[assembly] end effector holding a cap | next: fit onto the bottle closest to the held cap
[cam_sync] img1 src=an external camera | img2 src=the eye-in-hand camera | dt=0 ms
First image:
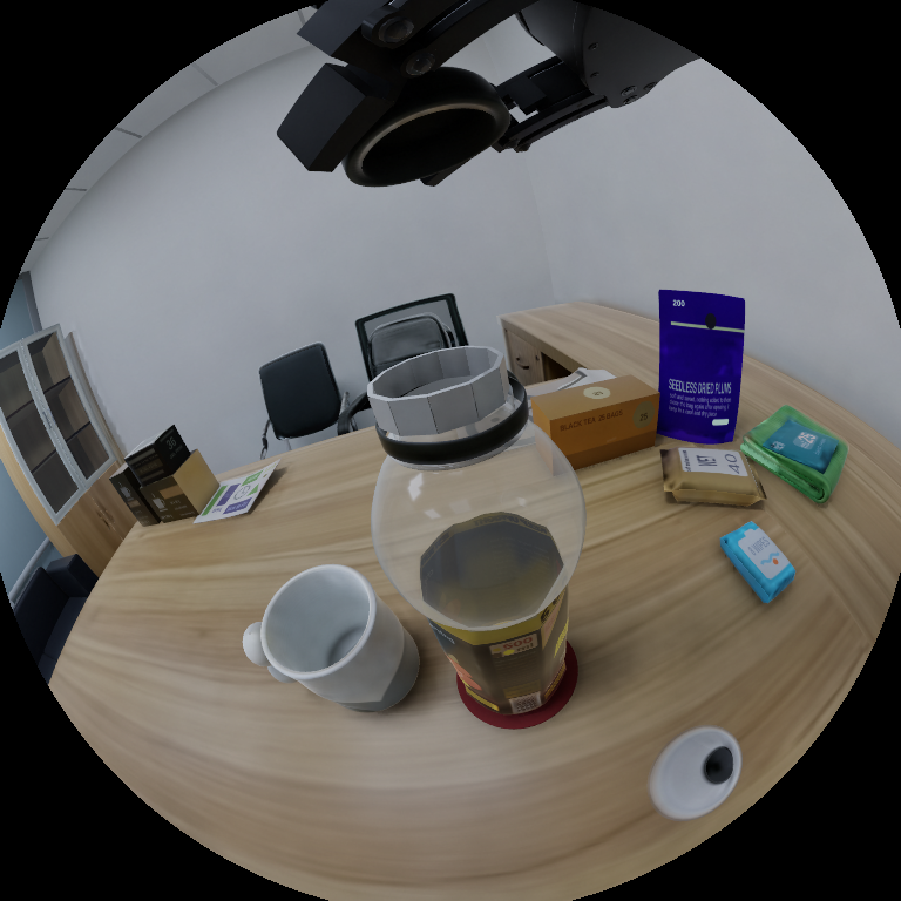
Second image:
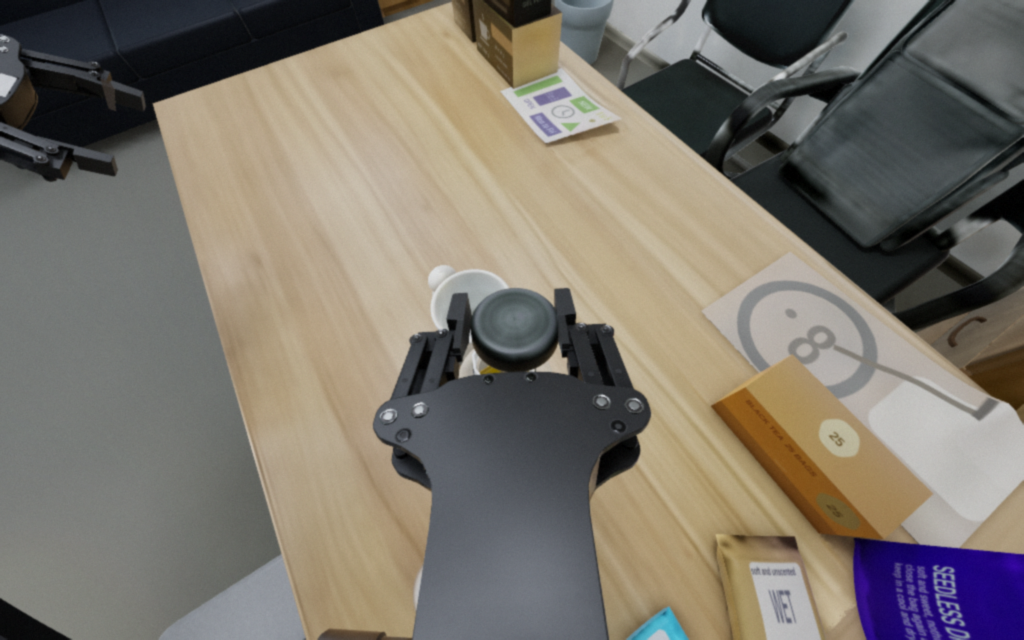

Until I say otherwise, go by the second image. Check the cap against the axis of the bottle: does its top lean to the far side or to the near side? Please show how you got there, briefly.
If it were straight, the cap would be seen about 24° from end-on
It's seen about 34° from end-on
Its top leans 34 - 24 = 10° to the far side, so its bottom points to the near side
So: Far side
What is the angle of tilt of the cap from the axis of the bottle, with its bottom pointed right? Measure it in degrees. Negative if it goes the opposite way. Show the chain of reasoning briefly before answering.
Bottom at (515, 334)
10 mm back along its center line: (514, 322)
If it were straight, that would be at (514, 325)
The difference has a component of 0.5 px right
At about 2.2 px/mm, that's 0.5 / 2.2 = 0.2 mm
Its top leans asin(0.2 / 10) = 1° that way, so its bottom points left
So: -1
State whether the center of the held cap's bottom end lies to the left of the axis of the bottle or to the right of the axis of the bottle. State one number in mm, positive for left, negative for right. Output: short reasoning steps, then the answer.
Bottom at (515, 334), bottle at (500, 357)
Gap along the axis ≈ 55.8 mm
Pushed straight on, it lands at (516, 372)
Its miss has a component of 14.6 px right
Scale that way ≈ 1.63 px/mm
Offset = 14.6 / 1.63 = 9.0 mm
So: -9.0
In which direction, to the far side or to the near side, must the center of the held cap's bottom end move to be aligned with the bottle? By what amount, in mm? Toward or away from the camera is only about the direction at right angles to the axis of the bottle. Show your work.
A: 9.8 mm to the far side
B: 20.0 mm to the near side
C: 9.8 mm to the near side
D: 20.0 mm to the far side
The second image: bottom at (515, 334), bottle at (500, 357)
The first image: bottom at (430, 147), bottle at (433, 368)
Let g be the gap along the axis, d the offset away from the second image's camera, and s the offset to the right in the second image
s ≈ 9.0 mm
In the second image it looks 9.9 mm out along the axis: 0.35 g + 0.93 d - 0.05 s = 9.9
In the first image it looks 54.4 mm out along the axis: 0.96 g + 0.13 d + 0.26 s = 54.4
Solving: g = 55.6 mm, d = -9.8 mm
So: A
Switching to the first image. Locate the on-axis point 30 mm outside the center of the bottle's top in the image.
(401, 251)
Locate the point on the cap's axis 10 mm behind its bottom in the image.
(414, 119)
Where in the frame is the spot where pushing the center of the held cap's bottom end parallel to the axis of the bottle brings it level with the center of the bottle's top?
(481, 352)
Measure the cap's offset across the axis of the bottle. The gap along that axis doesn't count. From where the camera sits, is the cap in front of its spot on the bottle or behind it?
behind
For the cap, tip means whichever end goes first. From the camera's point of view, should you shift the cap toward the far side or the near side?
The near side
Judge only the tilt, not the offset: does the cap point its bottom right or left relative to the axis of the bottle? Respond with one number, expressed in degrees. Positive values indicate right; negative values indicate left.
9
